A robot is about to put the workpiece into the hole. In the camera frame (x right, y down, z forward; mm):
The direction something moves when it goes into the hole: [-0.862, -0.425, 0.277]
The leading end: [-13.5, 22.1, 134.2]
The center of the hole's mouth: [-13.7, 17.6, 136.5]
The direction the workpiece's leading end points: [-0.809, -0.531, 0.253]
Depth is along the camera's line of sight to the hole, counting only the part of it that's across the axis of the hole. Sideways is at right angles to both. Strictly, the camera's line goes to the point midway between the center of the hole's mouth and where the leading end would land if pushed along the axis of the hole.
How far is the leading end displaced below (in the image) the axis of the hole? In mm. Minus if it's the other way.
4.1
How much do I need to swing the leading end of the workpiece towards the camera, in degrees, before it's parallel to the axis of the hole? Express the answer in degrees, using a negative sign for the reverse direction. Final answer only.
-2.5
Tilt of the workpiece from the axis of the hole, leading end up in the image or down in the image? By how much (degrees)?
6.4 deg up
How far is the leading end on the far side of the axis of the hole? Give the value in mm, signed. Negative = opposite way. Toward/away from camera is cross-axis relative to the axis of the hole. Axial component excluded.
-0.8
